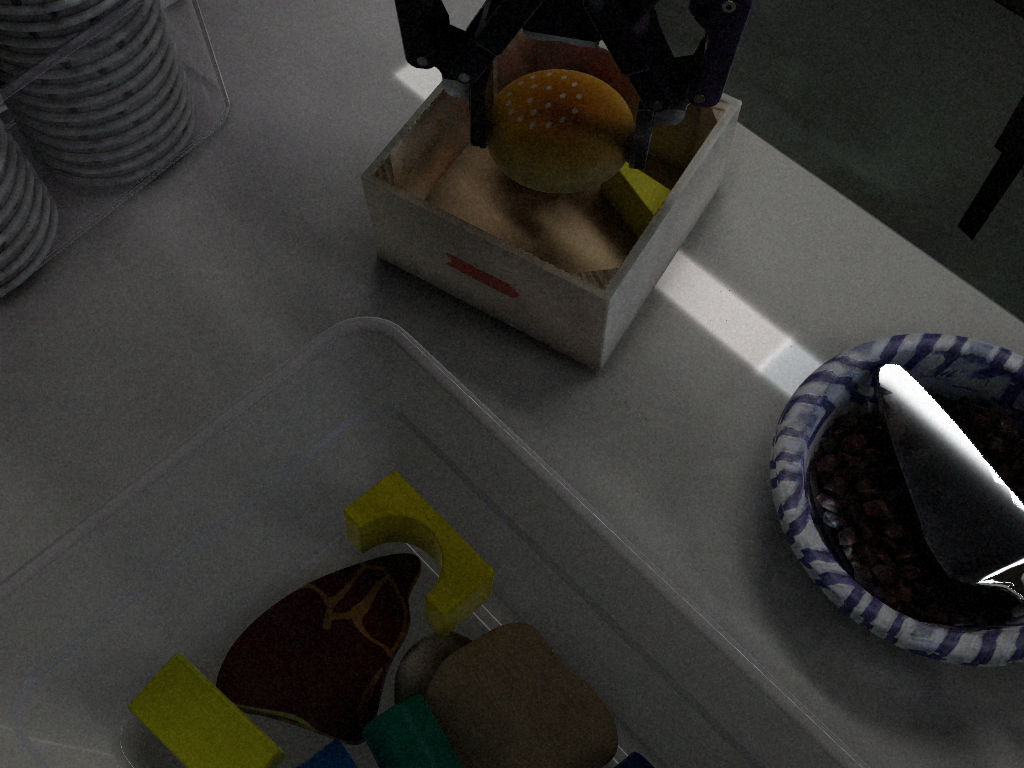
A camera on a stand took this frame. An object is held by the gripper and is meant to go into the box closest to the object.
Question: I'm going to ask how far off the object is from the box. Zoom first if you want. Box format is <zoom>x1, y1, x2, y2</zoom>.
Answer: <zoom>290, 0, 840, 550</zoom>
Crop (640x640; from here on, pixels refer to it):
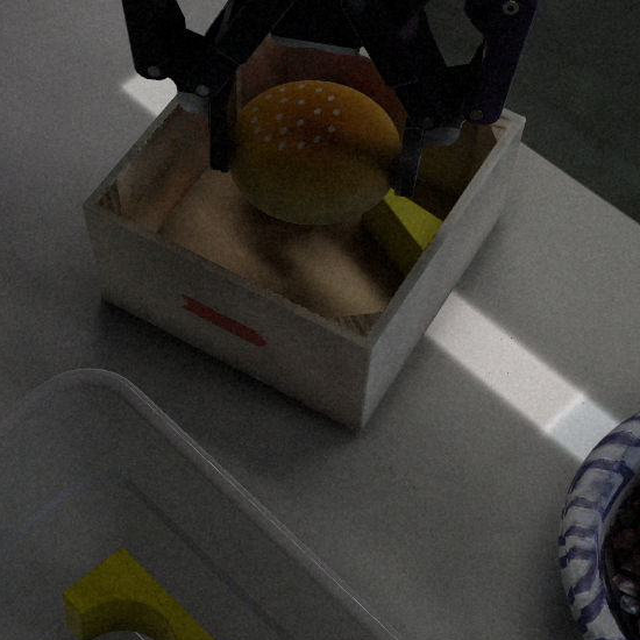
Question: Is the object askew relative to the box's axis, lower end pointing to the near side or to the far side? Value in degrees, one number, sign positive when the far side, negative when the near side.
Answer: -1
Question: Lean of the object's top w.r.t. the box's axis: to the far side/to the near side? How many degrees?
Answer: 1° to the far side
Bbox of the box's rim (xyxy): [94, 9, 513, 338]
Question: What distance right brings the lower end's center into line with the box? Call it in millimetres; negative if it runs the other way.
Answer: -2.4
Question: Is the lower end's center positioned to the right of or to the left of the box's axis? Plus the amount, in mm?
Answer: 2.4 mm right
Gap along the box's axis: 6.1 mm
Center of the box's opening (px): (307, 161)
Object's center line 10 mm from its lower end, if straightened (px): (314, 143)
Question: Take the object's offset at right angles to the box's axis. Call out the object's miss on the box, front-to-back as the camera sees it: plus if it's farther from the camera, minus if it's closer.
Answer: -4.6 mm
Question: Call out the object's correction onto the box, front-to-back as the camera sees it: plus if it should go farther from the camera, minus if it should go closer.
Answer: +4.6 mm
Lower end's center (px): (313, 160)
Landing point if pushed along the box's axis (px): (312, 170)
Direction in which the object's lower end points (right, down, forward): [0.00, 0.49, 0.87]
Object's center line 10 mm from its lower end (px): (314, 142)
